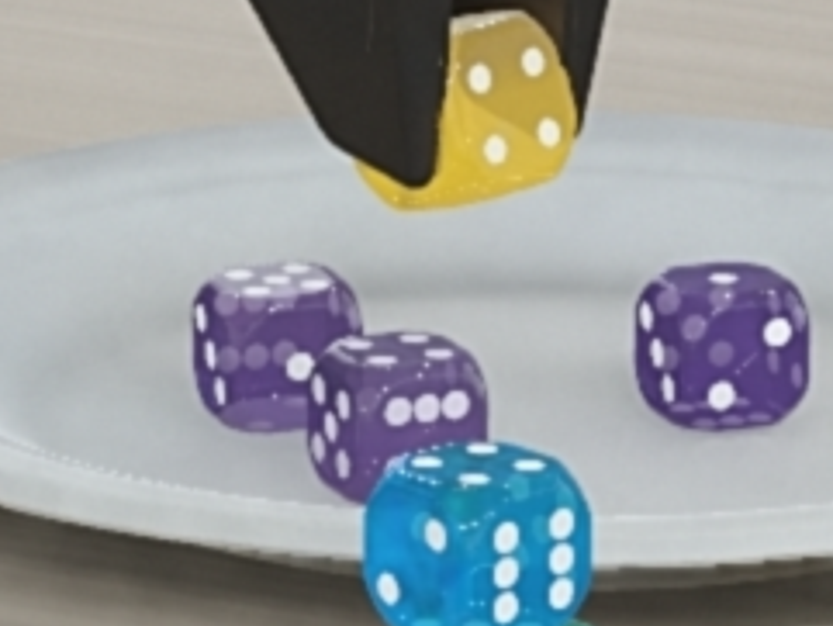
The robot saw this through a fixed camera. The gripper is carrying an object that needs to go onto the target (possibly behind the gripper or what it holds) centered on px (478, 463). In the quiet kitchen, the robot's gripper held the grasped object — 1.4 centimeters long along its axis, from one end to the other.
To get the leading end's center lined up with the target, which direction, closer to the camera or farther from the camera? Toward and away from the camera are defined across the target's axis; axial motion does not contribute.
Closer
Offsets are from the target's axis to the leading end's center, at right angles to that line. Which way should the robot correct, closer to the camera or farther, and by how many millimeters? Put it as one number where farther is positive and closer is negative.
-11 mm
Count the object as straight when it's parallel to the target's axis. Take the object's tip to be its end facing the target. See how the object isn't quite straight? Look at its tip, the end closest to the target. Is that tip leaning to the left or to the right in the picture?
Right
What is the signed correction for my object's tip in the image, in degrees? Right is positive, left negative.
-13.1°
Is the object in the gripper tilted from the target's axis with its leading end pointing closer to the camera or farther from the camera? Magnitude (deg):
Closer, 8.4 degrees
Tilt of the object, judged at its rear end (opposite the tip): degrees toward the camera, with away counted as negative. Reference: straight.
-8.4°
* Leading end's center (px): (477, 194)
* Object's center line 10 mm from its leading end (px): (451, 75)
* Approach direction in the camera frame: [-0.03, 0.96, 0.28]
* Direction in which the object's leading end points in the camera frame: [0.21, 0.97, 0.14]
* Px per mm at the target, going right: 12.3
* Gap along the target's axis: 20 mm
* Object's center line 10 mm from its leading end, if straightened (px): (478, 75)
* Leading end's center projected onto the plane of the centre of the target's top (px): (474, 425)
